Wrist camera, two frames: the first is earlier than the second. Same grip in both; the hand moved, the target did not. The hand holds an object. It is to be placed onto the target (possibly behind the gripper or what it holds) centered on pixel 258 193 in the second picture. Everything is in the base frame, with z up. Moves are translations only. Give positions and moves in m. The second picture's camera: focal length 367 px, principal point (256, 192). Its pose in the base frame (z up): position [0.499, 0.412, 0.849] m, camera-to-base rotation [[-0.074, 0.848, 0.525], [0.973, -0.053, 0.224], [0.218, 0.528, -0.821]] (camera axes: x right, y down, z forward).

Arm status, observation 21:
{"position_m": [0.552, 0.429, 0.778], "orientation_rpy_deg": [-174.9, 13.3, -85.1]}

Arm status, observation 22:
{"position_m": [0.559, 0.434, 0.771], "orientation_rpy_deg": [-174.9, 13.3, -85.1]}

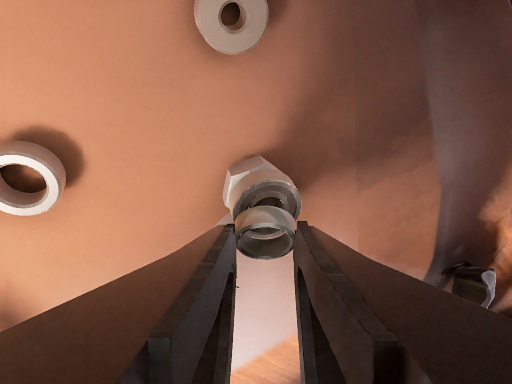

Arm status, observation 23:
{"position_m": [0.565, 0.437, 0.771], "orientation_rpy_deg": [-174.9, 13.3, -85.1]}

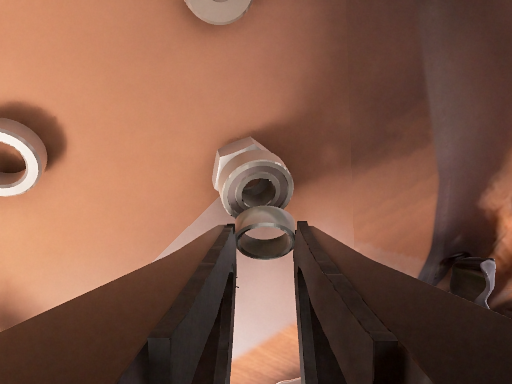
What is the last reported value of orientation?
[-174.9, 13.3, -85.1]
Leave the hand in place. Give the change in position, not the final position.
[0.000, 0.000, 0.000]
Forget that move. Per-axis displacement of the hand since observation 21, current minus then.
[0.013, 0.008, -0.007]
